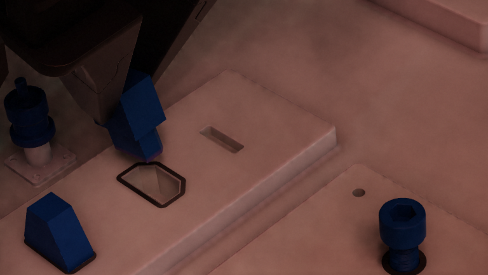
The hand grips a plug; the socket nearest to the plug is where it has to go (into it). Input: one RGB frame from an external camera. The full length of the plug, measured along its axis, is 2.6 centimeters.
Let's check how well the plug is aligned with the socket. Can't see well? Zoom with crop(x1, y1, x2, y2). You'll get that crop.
crop(60, 60, 210, 210)
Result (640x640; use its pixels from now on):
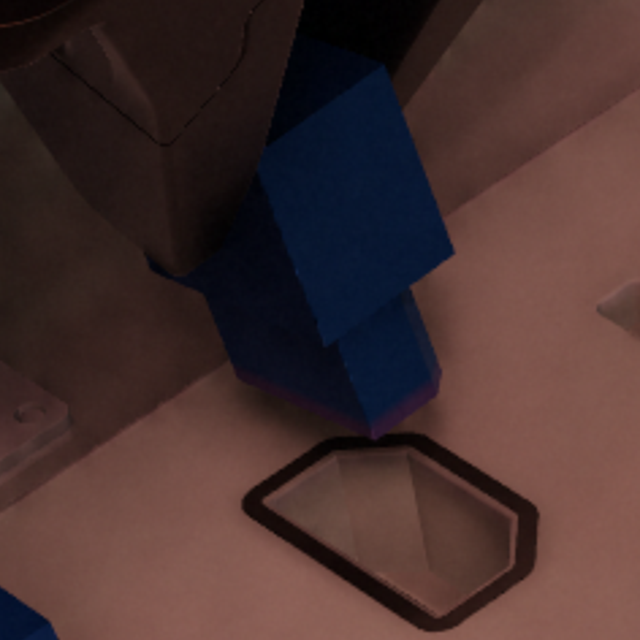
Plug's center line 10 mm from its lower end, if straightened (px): (326, 270)
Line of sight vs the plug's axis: 59°
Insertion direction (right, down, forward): [0.10, 0.76, 0.64]
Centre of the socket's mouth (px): (405, 519)
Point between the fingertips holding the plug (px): (236, 182)
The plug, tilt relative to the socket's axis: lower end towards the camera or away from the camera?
Towards
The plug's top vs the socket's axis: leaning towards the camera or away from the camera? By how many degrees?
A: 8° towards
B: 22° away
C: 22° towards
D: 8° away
D
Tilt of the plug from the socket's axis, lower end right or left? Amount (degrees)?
9° right
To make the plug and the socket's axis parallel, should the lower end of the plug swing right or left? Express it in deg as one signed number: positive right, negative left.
-9
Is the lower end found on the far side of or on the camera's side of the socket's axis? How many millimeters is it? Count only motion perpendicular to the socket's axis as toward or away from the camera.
6 mm to the far side
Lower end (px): (347, 378)
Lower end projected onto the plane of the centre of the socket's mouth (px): (366, 475)
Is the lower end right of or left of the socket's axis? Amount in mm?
2 mm left
